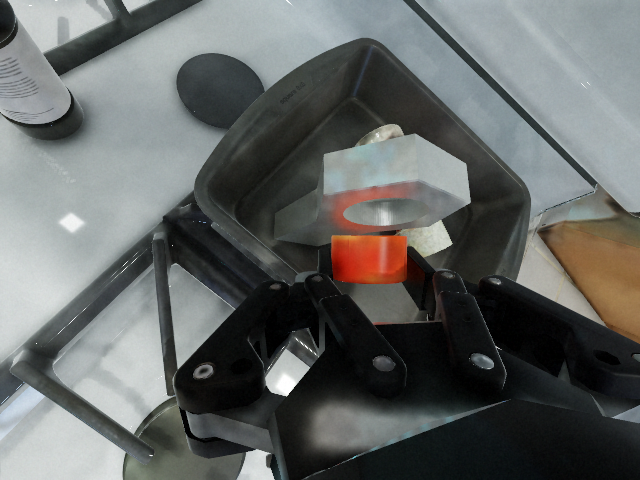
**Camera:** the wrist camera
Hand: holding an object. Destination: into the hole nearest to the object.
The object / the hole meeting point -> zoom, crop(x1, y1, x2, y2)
crop(260, 130, 470, 340)
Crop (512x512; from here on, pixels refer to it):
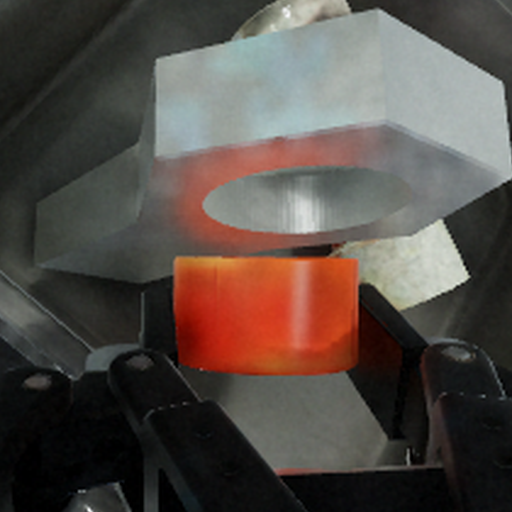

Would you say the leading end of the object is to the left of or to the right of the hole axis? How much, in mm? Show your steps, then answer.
Leading end at [264, 257], hole at [304, 204]
Gap along the axis ≈ 7.9 mm
Pushed straight in, it lands at [263, 225]
Its miss has a component of 41.0 px left
Scale that way ≈ 4.47 px/mm
Offset = 41.0 / 4.47 = 9.2 mm
=> left, 9.2 mm

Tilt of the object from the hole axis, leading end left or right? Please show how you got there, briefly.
Leading end at [264, 257]
20 mm back along its center line: [263, 341]
If it were straight, that would be at [266, 341]
The difference has a component of 3.7 px left
At about 4.33 px/mm, that's 3.7 / 4.33 = 0.9 mm
Its rear end leans asin(0.9 / 20) = 3° that way, so its leading end points right
=> right

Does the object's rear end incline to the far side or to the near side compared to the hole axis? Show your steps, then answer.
If it were straight, the object would be seen about 76° from end-on
It's seen about 90° from end-on
Its rear end leans 90 - 76 = 14° to the far side, so its leading end points to the near side
=> far side

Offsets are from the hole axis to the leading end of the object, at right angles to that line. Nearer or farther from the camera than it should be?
farther
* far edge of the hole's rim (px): [302, 232]
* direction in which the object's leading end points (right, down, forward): [0.01, -1.00, -0.02]
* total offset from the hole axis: 17.4 mm
